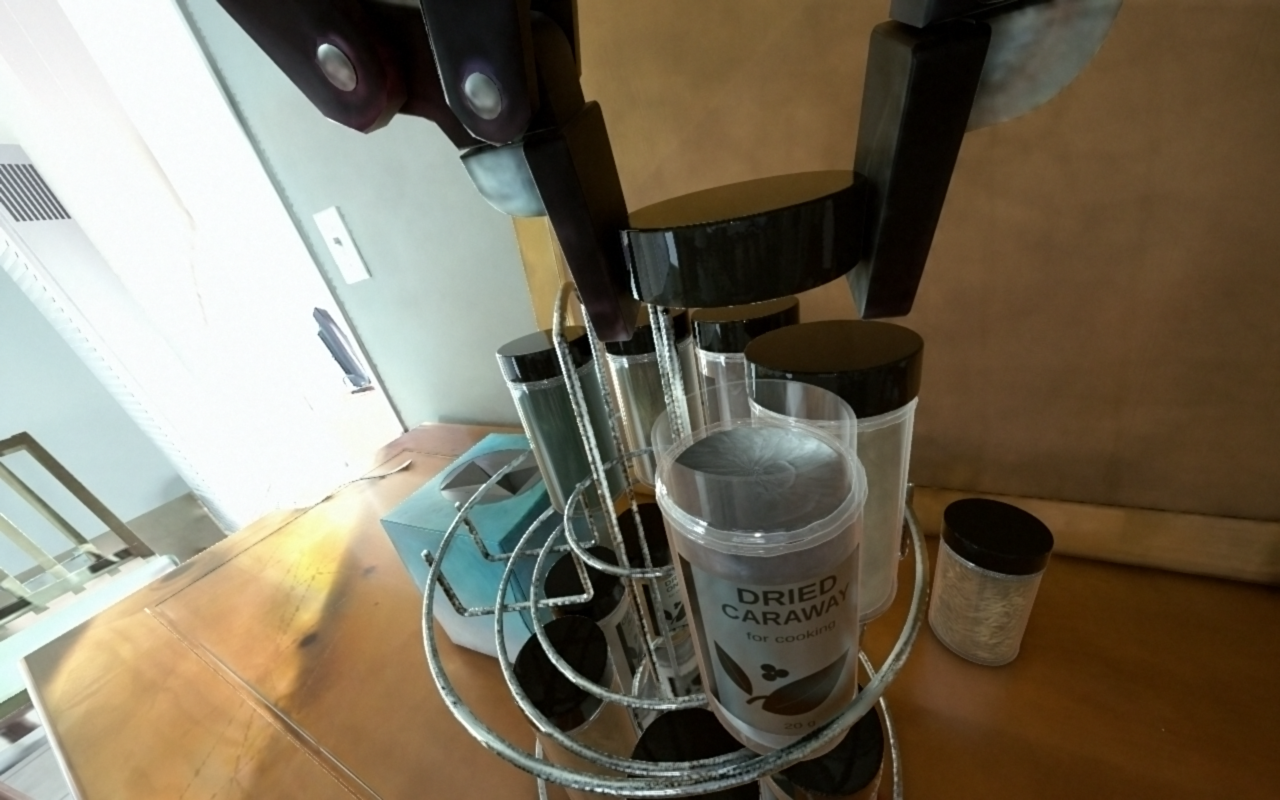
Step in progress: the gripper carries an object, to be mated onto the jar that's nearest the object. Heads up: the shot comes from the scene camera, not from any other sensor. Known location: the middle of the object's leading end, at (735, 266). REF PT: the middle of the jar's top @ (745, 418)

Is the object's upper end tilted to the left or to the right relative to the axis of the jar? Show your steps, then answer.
Leading end at (735, 266)
10 mm back along its center line: (731, 211)
If it were straight, that would be at (729, 211)
The difference has a component of 1.6 px to the right
At about 5.57 px/mm, that's 1.6 / 5.57 = 0.3 mm
Its upper end leans asin(0.3 / 10) = 2° that way, so its leading end points to the left
Final answer: right
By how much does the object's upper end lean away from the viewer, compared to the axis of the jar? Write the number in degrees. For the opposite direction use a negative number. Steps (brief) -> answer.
If it were straight, the object would be seen about 82° from end-on
It's seen about 74° from end-on
Its upper end leans 82 - 74 = 8° toward the viewer, so its leading end points away from the viewer
Final answer: -8
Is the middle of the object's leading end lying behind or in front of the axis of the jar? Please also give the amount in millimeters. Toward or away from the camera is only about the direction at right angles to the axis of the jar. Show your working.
Leading end at (735, 266), jar at (745, 418)
Gap along the axis ≈ 28.8 mm
Pushed straight on, it lands at (747, 394)
Its miss has a component of 23.9 px away from the viewer
Scale that way ≈ 2.12 px/mm
Offset = 23.9 / 2.12 = 11.3 mm
Final answer: 11.3 mm behind
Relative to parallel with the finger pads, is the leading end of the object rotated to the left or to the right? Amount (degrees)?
0°
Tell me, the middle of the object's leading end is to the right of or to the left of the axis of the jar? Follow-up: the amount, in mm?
0.9 mm right
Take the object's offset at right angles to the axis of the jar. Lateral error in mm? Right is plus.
0.9 mm
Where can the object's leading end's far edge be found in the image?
(732, 240)
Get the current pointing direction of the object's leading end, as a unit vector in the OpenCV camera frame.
[0.20, 0.82, 0.53]
